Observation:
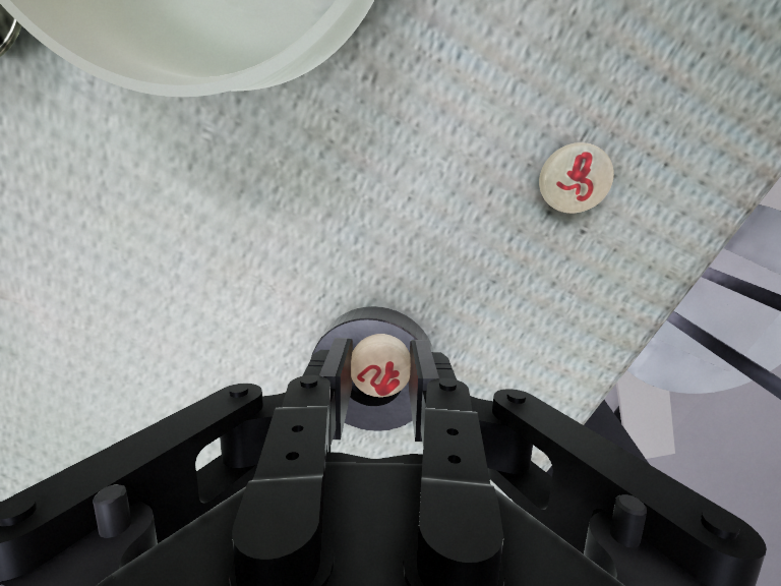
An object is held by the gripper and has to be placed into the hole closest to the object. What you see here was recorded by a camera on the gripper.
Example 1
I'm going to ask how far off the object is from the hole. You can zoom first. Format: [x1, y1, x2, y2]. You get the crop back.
[290, 250, 520, 480]
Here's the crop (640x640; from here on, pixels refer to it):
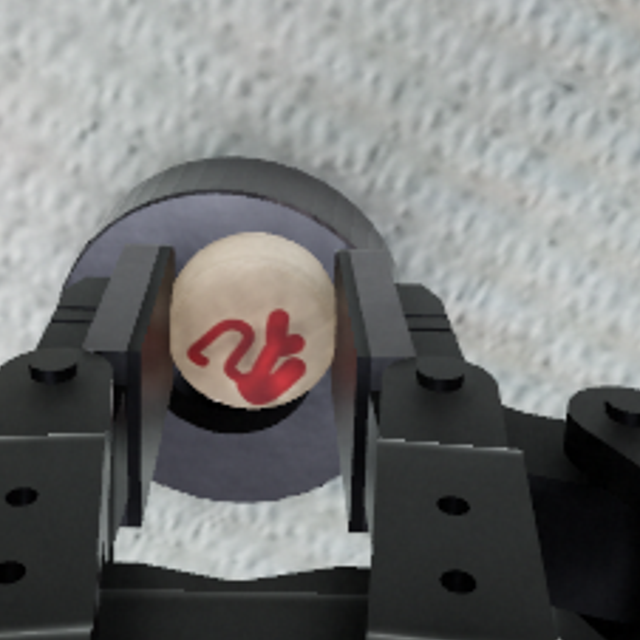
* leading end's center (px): x=254, y=302
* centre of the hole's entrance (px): x=226, y=356
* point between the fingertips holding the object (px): x=252, y=330
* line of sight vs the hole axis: 31.8°
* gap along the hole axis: 7 mm
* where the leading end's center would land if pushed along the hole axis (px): x=261, y=279
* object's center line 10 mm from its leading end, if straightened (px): x=244, y=335
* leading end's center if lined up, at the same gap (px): x=218, y=380
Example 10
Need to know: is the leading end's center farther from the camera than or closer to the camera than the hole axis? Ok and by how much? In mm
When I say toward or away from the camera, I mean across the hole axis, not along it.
closer, 15 mm
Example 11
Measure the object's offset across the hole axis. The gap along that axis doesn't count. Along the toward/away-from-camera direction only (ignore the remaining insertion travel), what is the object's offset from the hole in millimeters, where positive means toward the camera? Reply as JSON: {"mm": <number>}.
{"mm": 15}
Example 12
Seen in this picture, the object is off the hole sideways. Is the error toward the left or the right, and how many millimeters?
Toward the right, 2 mm
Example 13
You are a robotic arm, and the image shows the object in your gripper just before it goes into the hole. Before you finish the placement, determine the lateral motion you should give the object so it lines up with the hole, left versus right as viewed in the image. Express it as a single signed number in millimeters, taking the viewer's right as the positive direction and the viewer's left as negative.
-2 mm
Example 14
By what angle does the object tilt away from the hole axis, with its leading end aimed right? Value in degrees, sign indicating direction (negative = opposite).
-6.5
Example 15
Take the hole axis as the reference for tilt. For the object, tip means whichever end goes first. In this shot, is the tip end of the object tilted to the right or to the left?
It's tilted to the left.
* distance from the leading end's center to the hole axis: 15 mm
